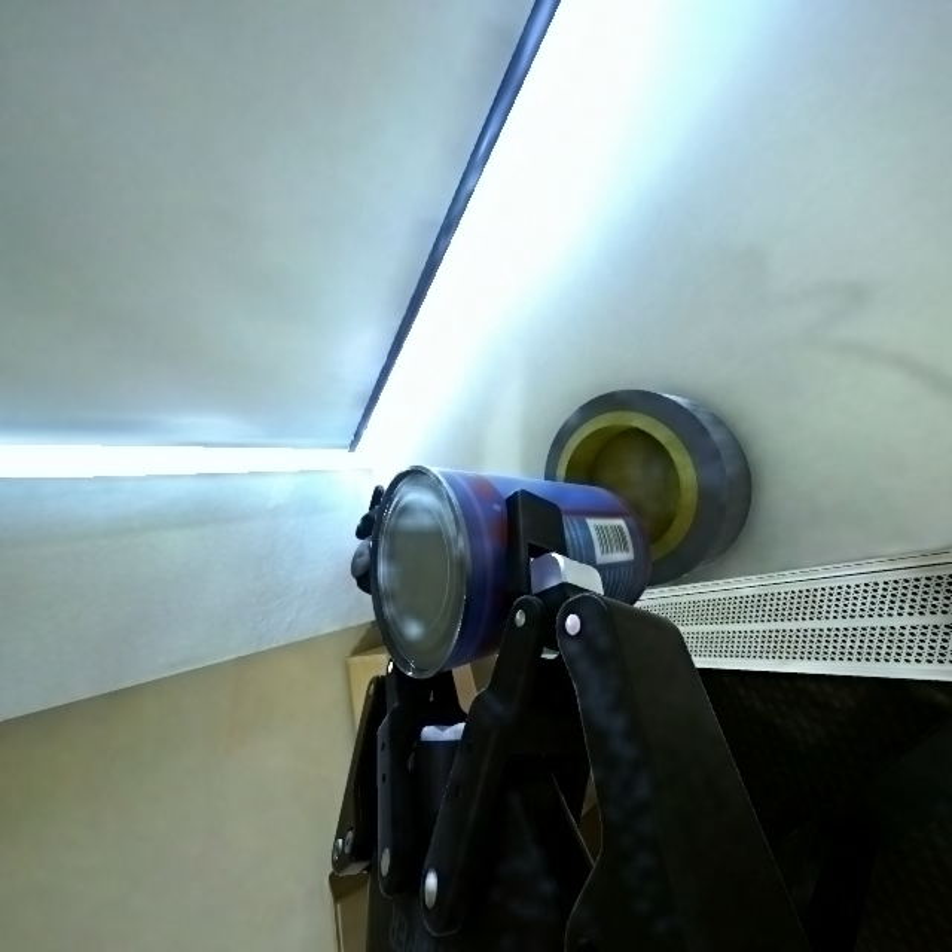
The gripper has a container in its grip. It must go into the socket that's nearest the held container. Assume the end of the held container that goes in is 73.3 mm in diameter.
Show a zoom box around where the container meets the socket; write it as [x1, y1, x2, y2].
[320, 300, 850, 830]
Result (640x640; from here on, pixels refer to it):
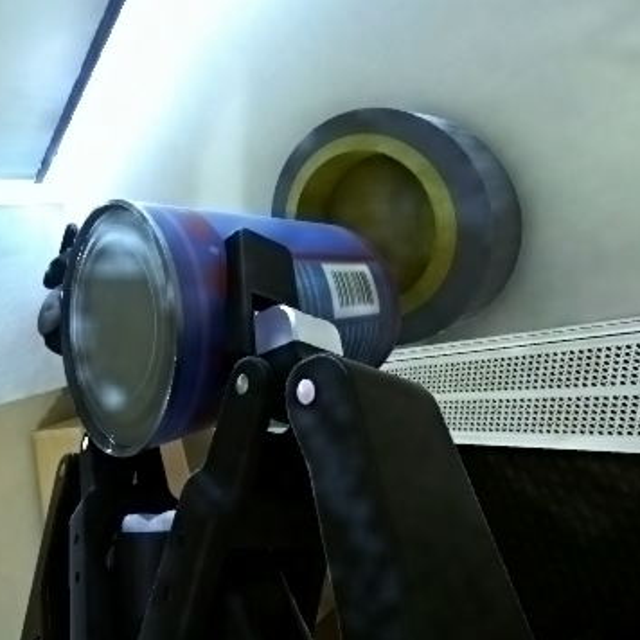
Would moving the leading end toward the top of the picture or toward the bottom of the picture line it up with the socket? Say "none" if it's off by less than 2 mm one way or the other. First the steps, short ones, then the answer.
Leading end at (322, 301), socket at (354, 226)
Gap along the axis ≈ 28.3 mm
Pushed straight in, it lands at (358, 292)
Its miss has a component of 65.6 px toward the bottom of the picture
Scale that way ≈ 1.97 px/mm
Offset = 65.6 / 1.97 = 33.3 mm
=> up
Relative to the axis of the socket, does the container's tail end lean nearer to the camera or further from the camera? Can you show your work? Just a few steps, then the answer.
Leading end at (322, 301)
50 mm back along its center line: (249, 307)
If it were straight, that would be at (243, 320)
The difference has a component of 7.5 px nearer to the camera
At about 1.61 px/mm, that's 7.5 / 1.61 = 4.7 mm
Its tail end leans asin(4.7 / 50) = 5° that way, so its leading end points further from the camera
=> nearer
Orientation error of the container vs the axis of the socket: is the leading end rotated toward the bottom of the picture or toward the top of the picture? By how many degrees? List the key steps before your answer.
Leading end at (322, 301)
50 mm back along its center line: (249, 307)
If it were straight, that would be at (243, 320)
The difference has a component of 13.0 px toward the top of the picture
At about 2.56 px/mm, that's 13.0 / 2.56 = 5.1 mm
Its tail end leans asin(5.1 / 50) = 6° that way, so its leading end points toward the bottom of the picture
=> 6° down
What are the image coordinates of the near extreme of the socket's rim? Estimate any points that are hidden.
(432, 207)
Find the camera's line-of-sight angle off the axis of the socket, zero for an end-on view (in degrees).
34
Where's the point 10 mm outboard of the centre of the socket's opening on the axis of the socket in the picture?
(342, 227)
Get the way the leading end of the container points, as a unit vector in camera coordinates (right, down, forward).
[0.79, 0.09, 0.61]
